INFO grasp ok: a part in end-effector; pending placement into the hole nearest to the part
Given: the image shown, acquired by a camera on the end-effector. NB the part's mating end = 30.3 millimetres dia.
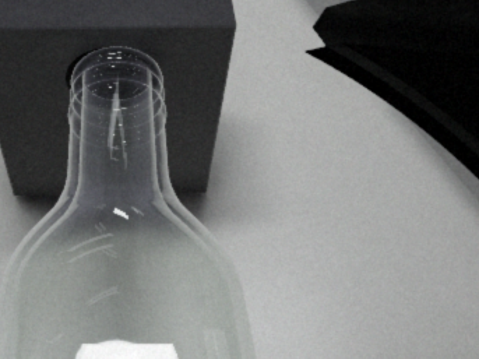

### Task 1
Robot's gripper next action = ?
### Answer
Shift the part 1.7 mm left and 4.7 mm to the far side. Then push it straight in.
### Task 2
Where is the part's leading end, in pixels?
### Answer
(117, 76)
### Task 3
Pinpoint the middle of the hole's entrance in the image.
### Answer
(112, 79)
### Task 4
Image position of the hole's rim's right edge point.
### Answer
(158, 79)
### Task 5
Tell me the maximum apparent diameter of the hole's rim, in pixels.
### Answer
93 px
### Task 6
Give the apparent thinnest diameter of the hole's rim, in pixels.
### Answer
61 px
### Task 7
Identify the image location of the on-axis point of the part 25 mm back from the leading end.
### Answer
(117, 137)
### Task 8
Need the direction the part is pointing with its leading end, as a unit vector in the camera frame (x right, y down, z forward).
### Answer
[-0.03, -0.75, 0.66]
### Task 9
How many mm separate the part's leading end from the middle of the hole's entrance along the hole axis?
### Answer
2.7 mm
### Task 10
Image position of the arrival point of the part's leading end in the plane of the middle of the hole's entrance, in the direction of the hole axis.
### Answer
(117, 70)
